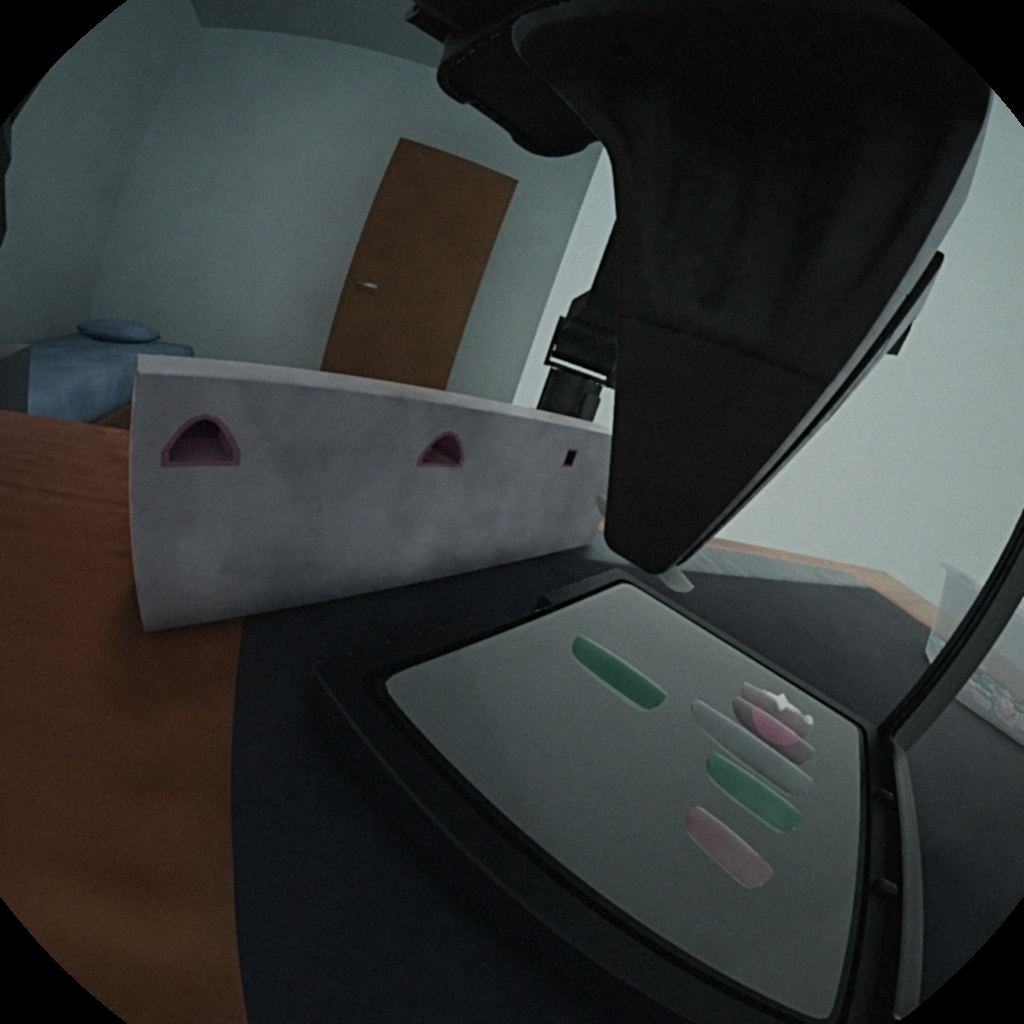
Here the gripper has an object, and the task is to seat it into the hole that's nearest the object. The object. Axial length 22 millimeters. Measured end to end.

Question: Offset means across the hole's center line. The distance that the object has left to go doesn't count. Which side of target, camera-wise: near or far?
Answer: Far.
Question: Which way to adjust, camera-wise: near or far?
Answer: Near.
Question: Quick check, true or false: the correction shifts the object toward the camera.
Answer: True
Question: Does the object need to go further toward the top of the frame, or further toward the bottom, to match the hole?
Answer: Further toward the bottom
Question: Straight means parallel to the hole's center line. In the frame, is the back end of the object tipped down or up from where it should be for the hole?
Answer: down
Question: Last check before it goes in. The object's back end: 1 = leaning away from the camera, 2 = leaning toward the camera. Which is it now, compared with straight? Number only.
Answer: 1
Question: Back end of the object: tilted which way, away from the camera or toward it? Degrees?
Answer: Away from the camera, 4°
